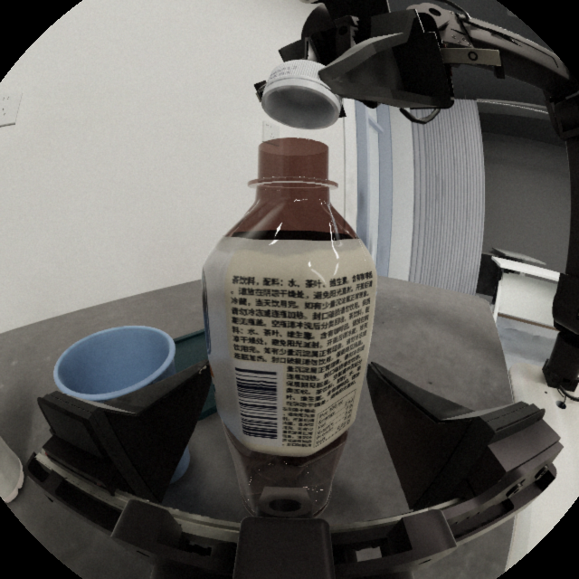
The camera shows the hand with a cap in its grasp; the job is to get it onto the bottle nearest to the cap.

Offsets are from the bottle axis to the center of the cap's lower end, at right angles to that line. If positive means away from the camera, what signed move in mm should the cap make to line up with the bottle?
-5.5 mm
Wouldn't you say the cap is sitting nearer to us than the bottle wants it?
No
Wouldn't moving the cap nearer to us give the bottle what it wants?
Yes
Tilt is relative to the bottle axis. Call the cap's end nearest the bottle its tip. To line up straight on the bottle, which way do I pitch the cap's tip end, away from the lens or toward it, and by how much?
Away from the lens, 11°
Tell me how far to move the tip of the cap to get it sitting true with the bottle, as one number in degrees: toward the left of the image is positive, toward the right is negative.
-10°
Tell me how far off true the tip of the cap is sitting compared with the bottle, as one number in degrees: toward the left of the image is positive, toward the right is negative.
10°
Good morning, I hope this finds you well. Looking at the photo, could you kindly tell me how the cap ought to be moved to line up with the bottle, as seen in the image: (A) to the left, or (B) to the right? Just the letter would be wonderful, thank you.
A
